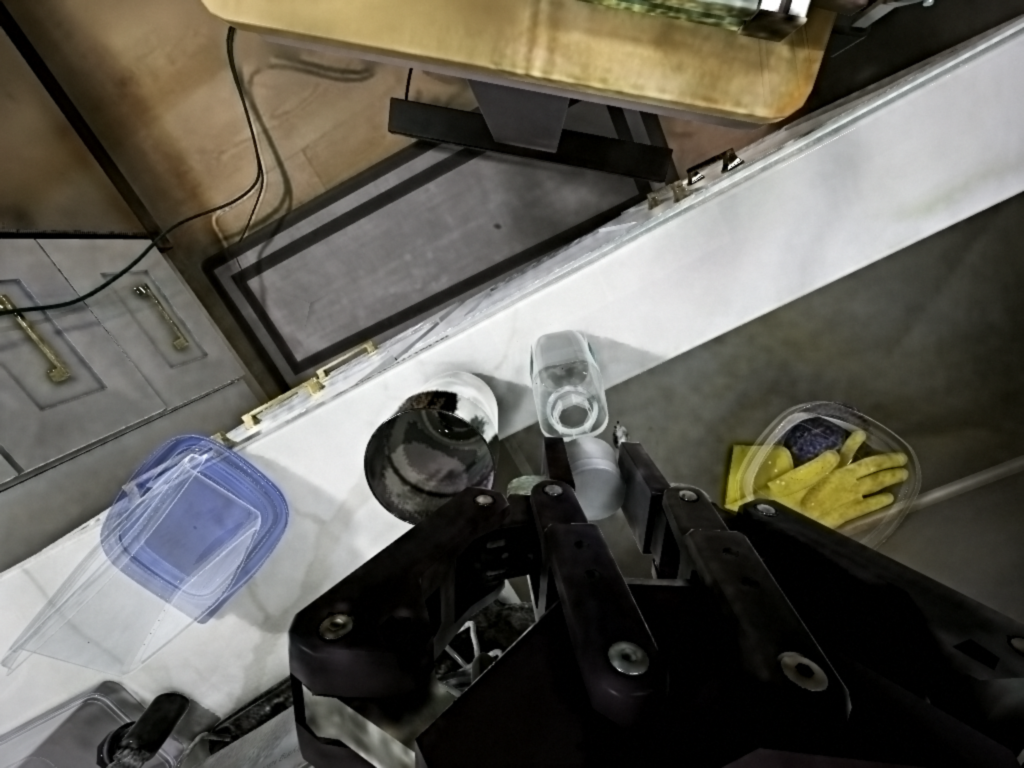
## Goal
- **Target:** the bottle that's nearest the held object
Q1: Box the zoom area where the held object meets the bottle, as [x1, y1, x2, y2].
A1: [510, 390, 650, 530]
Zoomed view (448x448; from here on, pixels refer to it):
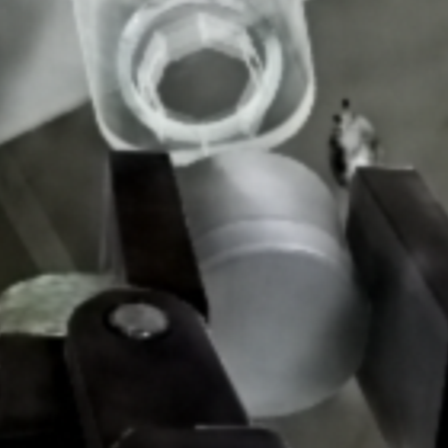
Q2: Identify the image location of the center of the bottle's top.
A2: (206, 98)
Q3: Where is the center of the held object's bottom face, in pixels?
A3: (239, 231)
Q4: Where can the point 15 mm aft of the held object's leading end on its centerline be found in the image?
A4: (259, 314)
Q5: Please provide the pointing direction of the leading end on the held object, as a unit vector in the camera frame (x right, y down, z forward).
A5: [0.00, -0.44, 0.90]
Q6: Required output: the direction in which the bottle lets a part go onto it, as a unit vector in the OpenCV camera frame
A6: [0.05, -0.29, 0.95]
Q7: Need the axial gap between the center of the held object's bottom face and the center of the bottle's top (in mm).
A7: 34.9 mm
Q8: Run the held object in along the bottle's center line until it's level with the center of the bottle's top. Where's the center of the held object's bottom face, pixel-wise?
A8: (214, 117)
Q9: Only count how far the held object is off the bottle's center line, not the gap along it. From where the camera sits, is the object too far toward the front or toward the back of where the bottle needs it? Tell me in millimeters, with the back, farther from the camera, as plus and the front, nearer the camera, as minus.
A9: +3.0 mm
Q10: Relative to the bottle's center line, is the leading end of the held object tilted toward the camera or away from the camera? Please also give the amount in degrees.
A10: Toward, 10°
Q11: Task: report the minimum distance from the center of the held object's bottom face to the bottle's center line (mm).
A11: 3.1 mm
